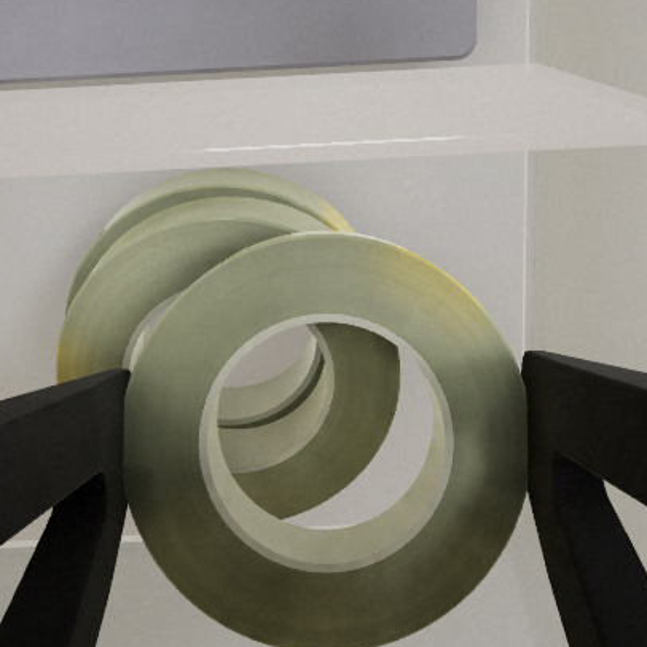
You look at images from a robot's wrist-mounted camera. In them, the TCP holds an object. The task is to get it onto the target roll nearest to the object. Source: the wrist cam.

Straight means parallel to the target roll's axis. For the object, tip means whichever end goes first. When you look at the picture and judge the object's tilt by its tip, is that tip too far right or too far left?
The tip is too far right.

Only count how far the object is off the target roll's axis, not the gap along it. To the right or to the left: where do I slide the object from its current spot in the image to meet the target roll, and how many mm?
To the left, 14 mm

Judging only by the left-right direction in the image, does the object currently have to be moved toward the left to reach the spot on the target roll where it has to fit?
Yes

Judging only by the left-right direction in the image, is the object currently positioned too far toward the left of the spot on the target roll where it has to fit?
No

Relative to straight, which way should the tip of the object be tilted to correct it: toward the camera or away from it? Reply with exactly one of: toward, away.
toward

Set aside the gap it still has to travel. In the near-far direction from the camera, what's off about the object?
It's too near the camera.

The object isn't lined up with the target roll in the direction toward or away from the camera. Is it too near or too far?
Too near

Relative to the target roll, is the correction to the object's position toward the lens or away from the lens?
Away from the lens
